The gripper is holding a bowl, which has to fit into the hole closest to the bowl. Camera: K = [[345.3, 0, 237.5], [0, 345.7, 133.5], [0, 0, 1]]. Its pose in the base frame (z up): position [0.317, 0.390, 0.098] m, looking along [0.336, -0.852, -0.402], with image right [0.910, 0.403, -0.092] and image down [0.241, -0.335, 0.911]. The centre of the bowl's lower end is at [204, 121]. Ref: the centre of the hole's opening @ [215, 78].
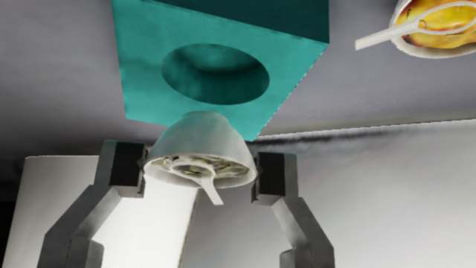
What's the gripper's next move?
Swing the bowl's rear end 3 degrees to the left, pivoting on its leading end. Shift the bowl 0.17 cm to the right and 1.04 cm toward the viewer. Then guide it straight in.
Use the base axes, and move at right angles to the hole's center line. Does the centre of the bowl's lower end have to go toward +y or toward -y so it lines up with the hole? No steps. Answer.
+y
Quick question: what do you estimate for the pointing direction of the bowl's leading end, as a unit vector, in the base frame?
[-0.06, -0.02, -1.00]
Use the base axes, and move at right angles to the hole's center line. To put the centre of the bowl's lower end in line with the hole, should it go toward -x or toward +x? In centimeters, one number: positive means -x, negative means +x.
0.11
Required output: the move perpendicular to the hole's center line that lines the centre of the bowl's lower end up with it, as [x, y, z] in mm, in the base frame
[-1.1, 10.4, 0.0]
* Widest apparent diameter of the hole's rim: 110 px
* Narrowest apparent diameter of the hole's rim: 60 px
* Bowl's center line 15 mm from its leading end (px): [201, 157]
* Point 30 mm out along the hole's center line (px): [205, 150]
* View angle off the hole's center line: 58 degrees
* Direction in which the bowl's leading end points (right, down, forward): [0.03, -0.92, 0.40]
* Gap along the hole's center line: 1.42 cm
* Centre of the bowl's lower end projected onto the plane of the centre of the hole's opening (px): [209, 91]
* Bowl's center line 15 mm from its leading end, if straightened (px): [199, 156]
